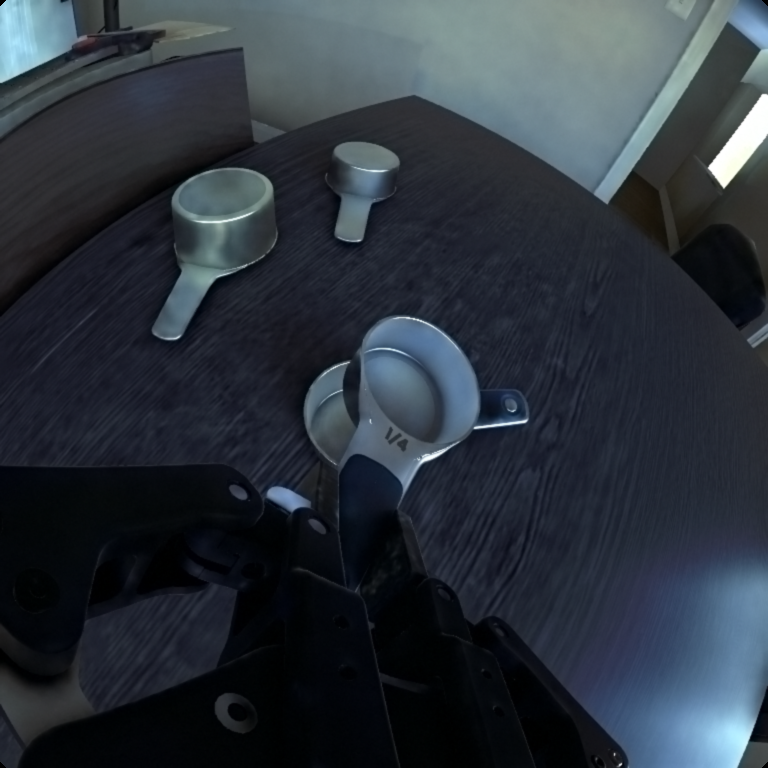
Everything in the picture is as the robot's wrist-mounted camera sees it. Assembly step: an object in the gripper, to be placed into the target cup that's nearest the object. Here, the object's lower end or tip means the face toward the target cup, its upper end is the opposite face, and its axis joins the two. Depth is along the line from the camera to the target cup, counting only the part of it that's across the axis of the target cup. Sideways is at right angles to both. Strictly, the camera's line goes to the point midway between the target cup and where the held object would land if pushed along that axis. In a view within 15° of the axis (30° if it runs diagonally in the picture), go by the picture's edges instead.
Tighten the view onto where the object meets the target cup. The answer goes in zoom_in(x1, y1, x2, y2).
zoom_in(230, 270, 490, 530)
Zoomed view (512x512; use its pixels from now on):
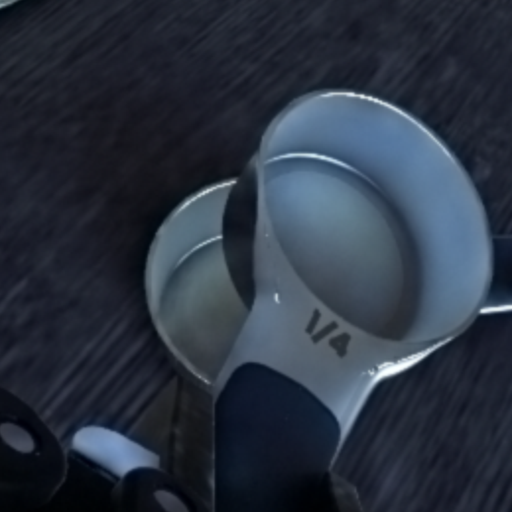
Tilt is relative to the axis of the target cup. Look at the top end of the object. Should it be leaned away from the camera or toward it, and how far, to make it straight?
Toward the camera, 7 degrees
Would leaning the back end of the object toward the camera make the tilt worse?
No
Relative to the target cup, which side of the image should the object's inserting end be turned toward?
Right
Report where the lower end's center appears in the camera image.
(326, 254)
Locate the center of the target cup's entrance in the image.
(268, 281)
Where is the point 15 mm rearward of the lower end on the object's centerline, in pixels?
(361, 228)
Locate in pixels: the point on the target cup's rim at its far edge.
(315, 194)
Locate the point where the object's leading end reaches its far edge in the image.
(361, 176)
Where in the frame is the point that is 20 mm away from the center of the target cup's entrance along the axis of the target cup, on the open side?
(282, 249)
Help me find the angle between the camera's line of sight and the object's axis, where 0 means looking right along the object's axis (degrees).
40
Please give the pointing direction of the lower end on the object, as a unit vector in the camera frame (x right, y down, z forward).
[-0.49, 0.41, 0.77]
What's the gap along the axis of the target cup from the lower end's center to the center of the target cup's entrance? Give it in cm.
2.8 cm
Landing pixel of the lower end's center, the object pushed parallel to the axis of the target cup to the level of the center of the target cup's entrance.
(300, 298)
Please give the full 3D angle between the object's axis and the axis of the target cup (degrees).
17
